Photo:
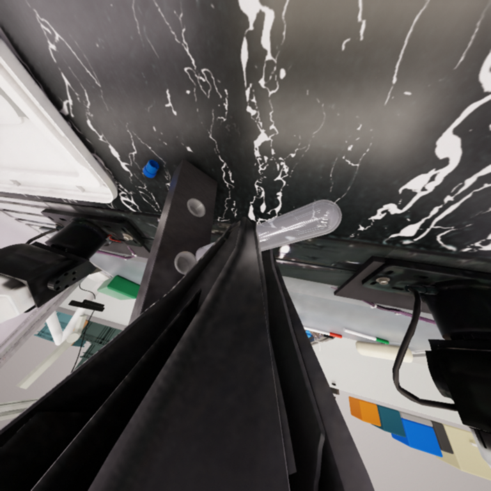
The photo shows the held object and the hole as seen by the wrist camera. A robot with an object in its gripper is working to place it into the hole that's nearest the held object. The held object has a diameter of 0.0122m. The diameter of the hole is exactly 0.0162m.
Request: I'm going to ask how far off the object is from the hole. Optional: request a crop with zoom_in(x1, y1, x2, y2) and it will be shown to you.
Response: zoom_in(160, 230, 260, 330)
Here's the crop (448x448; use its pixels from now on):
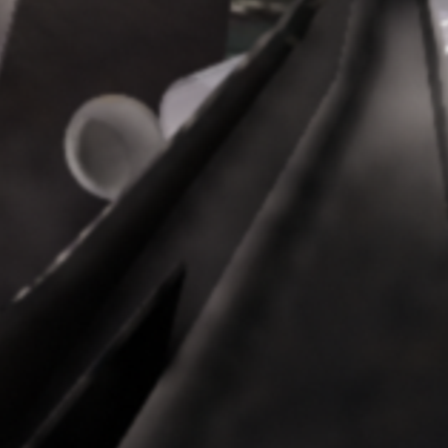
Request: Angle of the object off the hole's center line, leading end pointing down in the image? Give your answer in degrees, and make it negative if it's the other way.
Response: -3
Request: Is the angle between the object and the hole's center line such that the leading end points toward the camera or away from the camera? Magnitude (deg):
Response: 0°
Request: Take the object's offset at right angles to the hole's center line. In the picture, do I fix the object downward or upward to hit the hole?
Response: Fix it upward in the picture.
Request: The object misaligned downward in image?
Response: Yes
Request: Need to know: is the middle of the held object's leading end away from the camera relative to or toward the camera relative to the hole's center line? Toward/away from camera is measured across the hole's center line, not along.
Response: Toward
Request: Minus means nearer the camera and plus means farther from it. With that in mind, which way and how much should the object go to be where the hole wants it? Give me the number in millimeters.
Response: +4.1 mm
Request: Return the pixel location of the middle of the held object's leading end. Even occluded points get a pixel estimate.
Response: x=198, y=118
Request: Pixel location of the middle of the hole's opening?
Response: x=119, y=146
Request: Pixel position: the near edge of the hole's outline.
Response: x=77, y=165
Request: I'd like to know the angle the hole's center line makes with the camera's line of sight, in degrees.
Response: 28°
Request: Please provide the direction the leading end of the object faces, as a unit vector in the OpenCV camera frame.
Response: [-0.74, 0.23, 0.63]
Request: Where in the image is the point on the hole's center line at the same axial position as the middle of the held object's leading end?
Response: x=216, y=101
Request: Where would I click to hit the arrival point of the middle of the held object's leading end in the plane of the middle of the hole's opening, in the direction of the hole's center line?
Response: x=102, y=161
